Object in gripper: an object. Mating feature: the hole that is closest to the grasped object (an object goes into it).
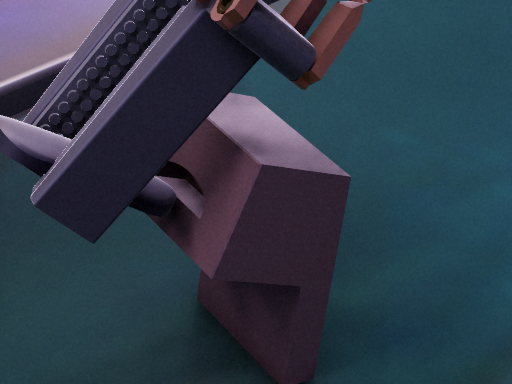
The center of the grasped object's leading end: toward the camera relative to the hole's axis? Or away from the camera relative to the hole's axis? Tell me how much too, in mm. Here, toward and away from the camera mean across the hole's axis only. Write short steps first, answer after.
Leading end at (171, 198), hole at (182, 183)
Gap along the axis ≈ 1.1 mm
Pushed straight in, it lands at (174, 199)
Its miss has a component of 6.5 px away from the camera
Scale that way ≈ 2.23 px/mm
Offset = 6.5 / 2.23 = 2.9 mm
Answer: Away, 2.9 mm

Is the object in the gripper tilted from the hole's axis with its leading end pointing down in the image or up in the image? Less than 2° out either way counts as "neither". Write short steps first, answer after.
Leading end at (171, 198)
50 mm back along its center line: (13, 136)
If it were straight, that would be at (19, 181)
The difference has a component of 43.7 px up in the image
At about 3.84 px/mm, that's 43.7 / 3.84 = 11.4 mm
Its rear end leans asin(11.4 / 50) = 13° that way, so its leading end points down in the image
Answer: Down

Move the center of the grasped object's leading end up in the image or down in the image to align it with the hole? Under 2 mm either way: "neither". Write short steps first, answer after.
Leading end at (171, 198), hole at (182, 183)
Gap along the axis ≈ 1.1 mm
Pushed straight in, it lands at (174, 199)
Its miss has a component of 16.0 px down in the image
Scale that way ≈ 3.6 px/mm
Offset = 16.0 / 3.6 = 4.4 mm
Answer: Up

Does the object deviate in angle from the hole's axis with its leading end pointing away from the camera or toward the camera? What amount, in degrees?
Toward, 10°
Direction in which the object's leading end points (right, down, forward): [0.80, 0.33, 0.50]
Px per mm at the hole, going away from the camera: 2.2
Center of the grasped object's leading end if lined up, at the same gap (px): (179, 183)
